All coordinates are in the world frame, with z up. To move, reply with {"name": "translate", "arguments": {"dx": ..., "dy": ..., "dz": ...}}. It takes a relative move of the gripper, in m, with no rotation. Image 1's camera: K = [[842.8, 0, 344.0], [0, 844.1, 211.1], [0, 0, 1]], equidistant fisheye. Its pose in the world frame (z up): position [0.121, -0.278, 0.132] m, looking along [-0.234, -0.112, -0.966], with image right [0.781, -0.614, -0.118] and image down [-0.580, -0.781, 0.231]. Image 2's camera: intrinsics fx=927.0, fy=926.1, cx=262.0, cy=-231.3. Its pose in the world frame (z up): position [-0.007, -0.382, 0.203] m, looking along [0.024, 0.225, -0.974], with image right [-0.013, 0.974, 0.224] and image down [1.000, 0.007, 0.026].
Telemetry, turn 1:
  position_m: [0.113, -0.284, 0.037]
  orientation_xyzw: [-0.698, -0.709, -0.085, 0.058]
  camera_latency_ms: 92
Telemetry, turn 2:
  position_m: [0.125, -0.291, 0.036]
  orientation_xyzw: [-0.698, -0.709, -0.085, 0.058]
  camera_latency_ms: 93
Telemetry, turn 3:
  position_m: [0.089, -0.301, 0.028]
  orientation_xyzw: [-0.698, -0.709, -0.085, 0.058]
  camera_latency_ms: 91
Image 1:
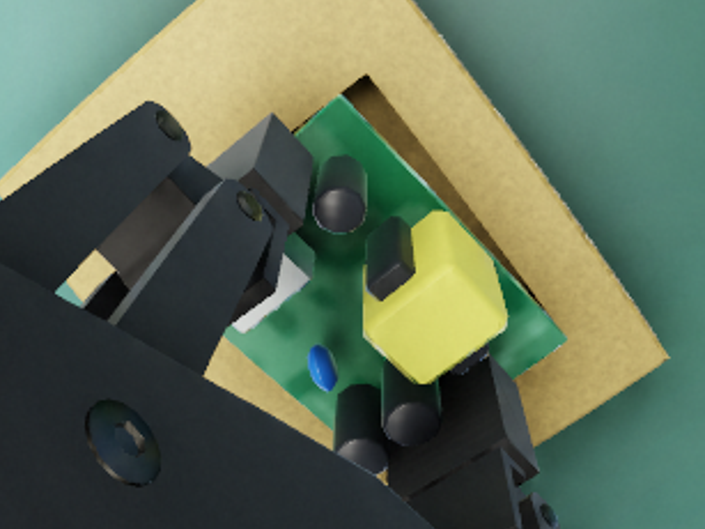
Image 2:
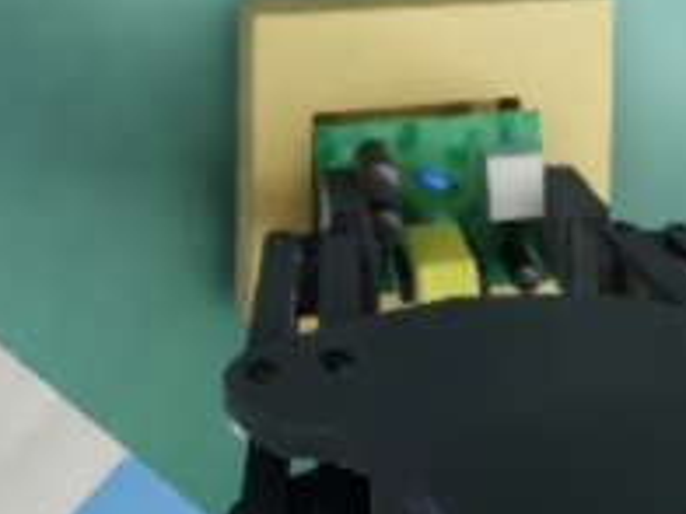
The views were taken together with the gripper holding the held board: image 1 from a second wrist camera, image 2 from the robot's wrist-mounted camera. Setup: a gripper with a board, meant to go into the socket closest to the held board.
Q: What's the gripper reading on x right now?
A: 0.089

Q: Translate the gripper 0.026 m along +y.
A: {"name": "translate", "arguments": {"dx": 0.000, "dy": 0.026, "dz": 0.000}}

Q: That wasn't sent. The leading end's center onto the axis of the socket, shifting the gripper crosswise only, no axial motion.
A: {"name": "translate", "arguments": {"dx": 0.001, "dy": 0.000, "dz": 0.000}}
